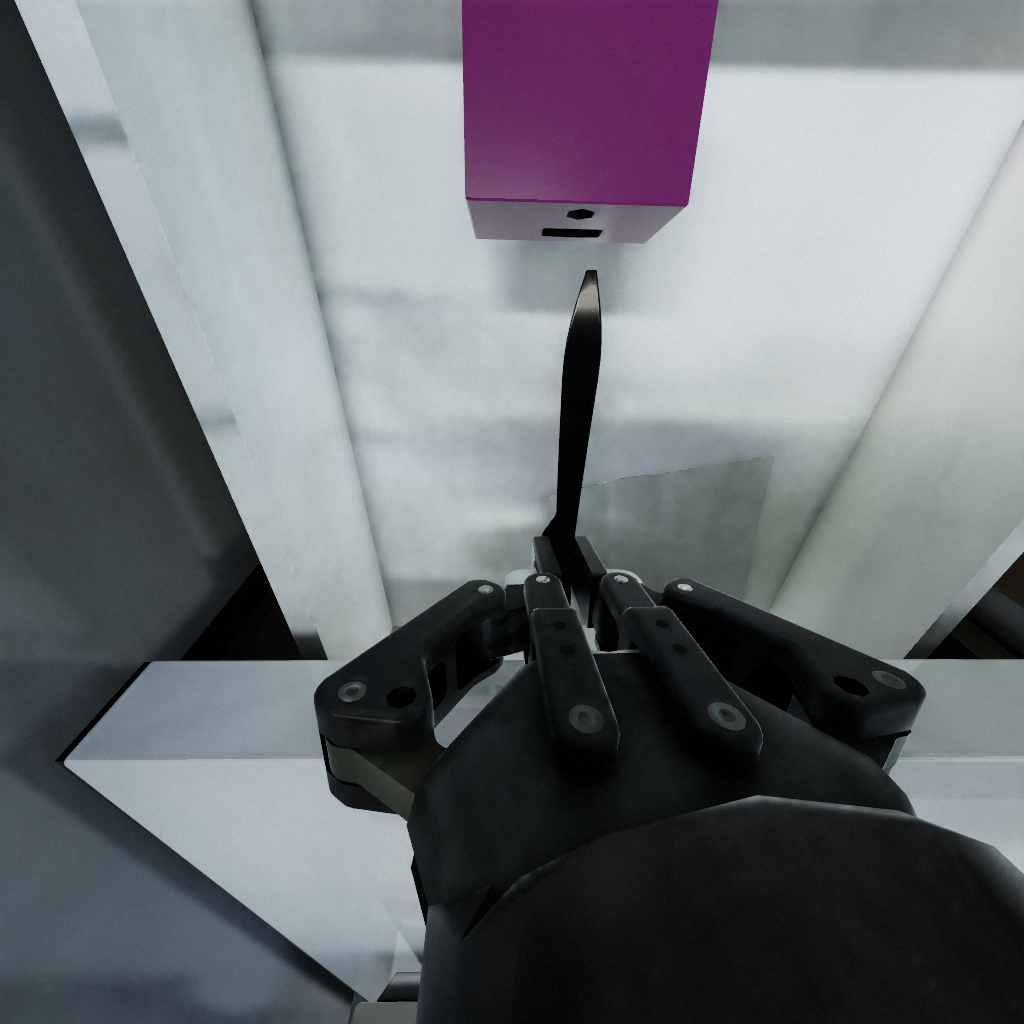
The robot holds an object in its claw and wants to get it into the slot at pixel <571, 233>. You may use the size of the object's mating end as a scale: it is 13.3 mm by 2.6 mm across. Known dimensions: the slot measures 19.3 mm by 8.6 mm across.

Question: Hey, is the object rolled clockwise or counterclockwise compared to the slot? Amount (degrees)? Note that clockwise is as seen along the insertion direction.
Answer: Counterclockwise, 8 degrees
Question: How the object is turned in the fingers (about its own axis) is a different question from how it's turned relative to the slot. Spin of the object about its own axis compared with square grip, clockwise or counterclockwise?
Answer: Counterclockwise
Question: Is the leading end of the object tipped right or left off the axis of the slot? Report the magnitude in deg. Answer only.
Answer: Right, 1 degree
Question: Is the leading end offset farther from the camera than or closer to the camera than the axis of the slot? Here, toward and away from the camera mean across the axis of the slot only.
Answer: Farther
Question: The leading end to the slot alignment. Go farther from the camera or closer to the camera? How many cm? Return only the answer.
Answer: Closer, 0.23 cm
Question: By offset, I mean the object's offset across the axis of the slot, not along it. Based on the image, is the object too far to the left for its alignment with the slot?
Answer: No
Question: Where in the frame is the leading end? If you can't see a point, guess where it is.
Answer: (591, 270)
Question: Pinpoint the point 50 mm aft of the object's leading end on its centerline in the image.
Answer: (577, 420)
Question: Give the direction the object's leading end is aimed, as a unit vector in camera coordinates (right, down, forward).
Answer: [0.04, -0.94, -0.33]
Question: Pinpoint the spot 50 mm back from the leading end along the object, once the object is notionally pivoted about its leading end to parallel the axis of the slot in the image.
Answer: (579, 420)
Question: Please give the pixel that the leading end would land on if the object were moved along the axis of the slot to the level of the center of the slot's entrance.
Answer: (594, 234)
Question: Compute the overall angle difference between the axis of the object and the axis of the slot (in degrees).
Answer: 2 degrees
